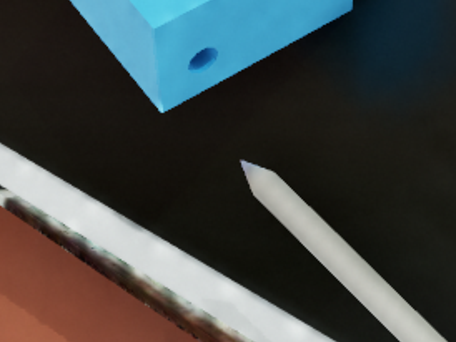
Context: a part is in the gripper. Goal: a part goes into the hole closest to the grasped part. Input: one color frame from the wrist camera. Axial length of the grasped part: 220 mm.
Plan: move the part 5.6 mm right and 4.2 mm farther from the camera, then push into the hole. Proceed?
No. Tilt the part's rear end 4.9° left, pivoting on its leading end. Then make that move, and push it straight in.
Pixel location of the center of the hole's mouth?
[203, 60]
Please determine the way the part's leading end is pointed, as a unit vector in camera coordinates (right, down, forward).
[-0.69, -0.63, 0.37]
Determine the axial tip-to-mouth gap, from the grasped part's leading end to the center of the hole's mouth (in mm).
20.4
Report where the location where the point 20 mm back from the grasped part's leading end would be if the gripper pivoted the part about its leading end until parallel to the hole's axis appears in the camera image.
[316, 251]
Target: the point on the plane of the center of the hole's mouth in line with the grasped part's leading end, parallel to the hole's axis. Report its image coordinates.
[167, 71]
